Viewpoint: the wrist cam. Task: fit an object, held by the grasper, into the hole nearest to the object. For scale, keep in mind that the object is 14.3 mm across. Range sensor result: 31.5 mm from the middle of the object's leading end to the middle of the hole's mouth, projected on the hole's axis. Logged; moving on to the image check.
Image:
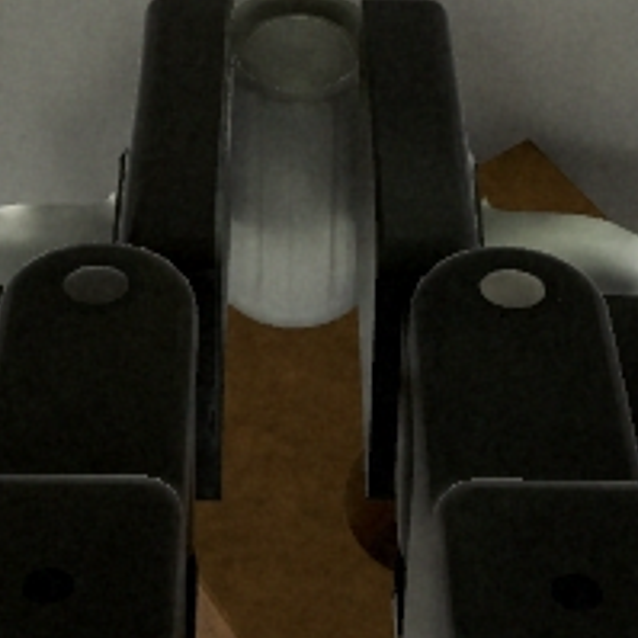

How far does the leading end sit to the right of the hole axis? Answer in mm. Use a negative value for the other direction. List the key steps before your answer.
Leading end at (294, 266), hole at (442, 495)
Gap along the axis ≈ 31.5 mm
Pushed straight in, it lands at (326, 462)
Its miss has a component of 111.4 px to the left
Scale that way ≈ 10.08 px/mm
Offset = 111.4 / 10.08 = 11.1 mm
Answer: -11.1

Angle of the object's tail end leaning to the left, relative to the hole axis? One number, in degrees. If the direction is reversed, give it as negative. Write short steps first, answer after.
Leading end at (294, 266)
20 mm back along its center line: (296, 111)
If it were straight, that would be at (269, 114)
The difference has a component of 27.8 px to the right
At about 12.23 px/mm, that's 27.8 / 12.23 = 2.3 mm
Its tail end leans asin(2.3 / 20) = 7° that way, so its leading end points to the left
Answer: -7

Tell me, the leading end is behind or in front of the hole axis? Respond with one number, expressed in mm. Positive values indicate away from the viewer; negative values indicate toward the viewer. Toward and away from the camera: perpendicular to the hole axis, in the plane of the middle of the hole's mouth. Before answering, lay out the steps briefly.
Leading end at (294, 266), hole at (442, 495)
Gap along the axis ≈ 31.5 mm
Pushed straight in, it lands at (326, 462)
Its miss has a component of 47.5 px away from the viewer
Scale that way ≈ 8.5 px/mm
Offset = 47.5 / 8.5 = 5.6 mm
Answer: 5.6
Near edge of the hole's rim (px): (455, 581)
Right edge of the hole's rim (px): (541, 483)
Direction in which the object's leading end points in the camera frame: [-0.01, 0.65, 0.76]
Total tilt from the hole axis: 7 degrees
